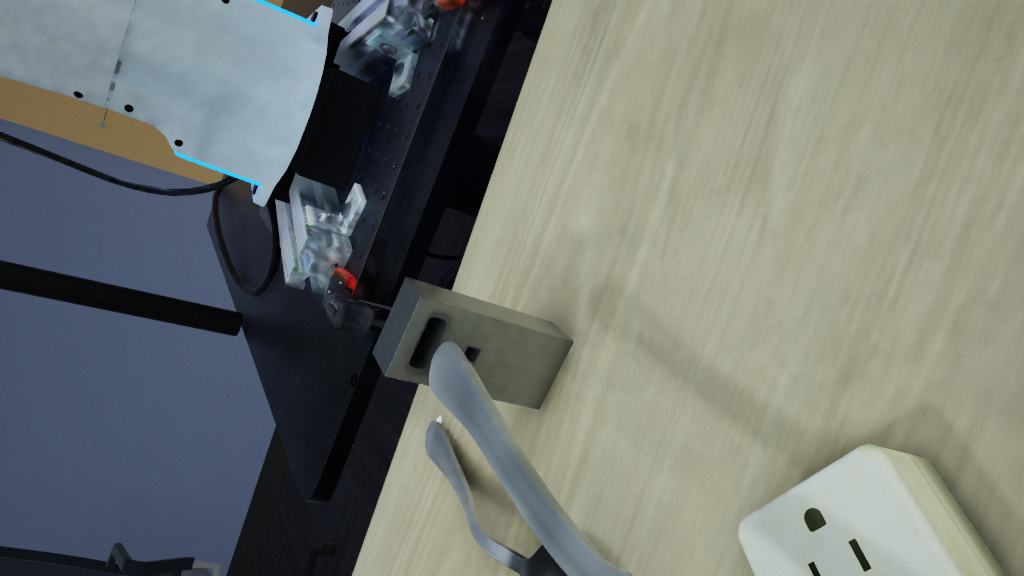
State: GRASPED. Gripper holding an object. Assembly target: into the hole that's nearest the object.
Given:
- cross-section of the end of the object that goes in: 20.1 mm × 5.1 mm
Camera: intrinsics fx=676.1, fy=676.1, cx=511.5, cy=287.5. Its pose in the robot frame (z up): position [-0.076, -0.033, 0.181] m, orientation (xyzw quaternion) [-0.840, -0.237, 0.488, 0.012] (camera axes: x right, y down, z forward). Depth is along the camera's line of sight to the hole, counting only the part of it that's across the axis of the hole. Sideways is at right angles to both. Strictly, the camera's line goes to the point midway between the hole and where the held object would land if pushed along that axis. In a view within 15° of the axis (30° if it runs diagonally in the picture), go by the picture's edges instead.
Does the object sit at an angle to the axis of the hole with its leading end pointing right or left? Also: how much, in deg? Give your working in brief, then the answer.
Leading end at (436, 356)
50 mm back along its center line: (486, 427)
If it were straight, that would be at (485, 428)
The difference has a component of 1.0 px right
At about 3.11 px/mm, that's 1.0 / 3.11 = 0.3 mm
Its tail end leans asin(0.3 / 50) = 0° that way
Answer: 0°
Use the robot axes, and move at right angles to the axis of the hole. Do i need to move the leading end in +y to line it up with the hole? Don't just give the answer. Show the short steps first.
Move right ≈ 0.1 mm, along [0.00, 0.80, -0.60]
Move away from the camera ≈ 5.0 mm, along [0.00, -0.60, -0.80]
y: 0.1 × 0.8 + 5.0 × -0.6 = -2.9 mm
Answer: no
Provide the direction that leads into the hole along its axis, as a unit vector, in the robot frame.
[-1.00, 0.00, 0.00]
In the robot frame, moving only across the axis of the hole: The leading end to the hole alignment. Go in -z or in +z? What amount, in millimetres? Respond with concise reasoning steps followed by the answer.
Move right ≈ 0.1 mm, along [0.00, 0.80, -0.60]
Move away from the camera ≈ 5.0 mm, along [0.00, -0.60, -0.80]
z: 0.1 × -0.6 + 5.0 × -0.8 = -4.1 mm
Answer: -z, 4.1 mm
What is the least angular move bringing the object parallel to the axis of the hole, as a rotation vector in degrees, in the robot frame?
[0, 0, -1]
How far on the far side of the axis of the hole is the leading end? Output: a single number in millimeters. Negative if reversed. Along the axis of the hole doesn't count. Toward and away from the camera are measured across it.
-5.0
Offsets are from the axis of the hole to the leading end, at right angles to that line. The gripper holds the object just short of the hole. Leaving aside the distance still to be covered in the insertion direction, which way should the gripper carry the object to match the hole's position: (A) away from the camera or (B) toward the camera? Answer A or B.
A
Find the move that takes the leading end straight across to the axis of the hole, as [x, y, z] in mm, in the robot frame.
[0.0, -3.0, -4.0]
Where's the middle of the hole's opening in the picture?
(428, 343)
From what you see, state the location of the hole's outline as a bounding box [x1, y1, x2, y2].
[407, 315, 448, 370]
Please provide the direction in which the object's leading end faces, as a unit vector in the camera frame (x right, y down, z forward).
[-0.41, -0.38, 0.83]
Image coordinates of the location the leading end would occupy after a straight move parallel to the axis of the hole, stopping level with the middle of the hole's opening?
(422, 335)
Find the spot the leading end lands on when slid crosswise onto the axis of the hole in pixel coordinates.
(442, 365)
